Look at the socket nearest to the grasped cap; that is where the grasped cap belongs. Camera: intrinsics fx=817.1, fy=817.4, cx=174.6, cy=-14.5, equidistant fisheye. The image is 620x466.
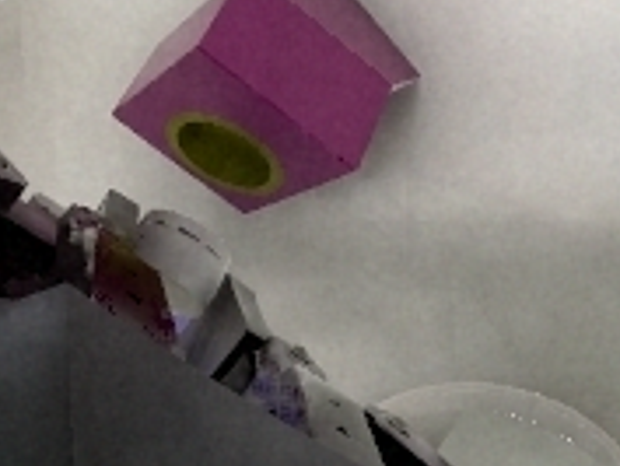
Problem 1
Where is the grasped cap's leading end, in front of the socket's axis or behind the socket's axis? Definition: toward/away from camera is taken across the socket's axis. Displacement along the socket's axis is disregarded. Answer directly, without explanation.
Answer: behind
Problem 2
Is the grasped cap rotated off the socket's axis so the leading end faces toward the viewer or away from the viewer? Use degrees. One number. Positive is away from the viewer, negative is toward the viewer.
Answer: 1
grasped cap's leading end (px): (186,238)
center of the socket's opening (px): (223,155)
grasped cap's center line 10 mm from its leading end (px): (164,276)
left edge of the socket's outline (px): (177,131)
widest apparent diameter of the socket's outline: 104 px
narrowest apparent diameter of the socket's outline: 49 px
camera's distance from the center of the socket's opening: 18.1 cm
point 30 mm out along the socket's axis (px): (159,268)
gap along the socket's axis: 20.2 mm
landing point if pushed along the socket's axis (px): (227,165)
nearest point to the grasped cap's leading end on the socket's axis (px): (181,230)
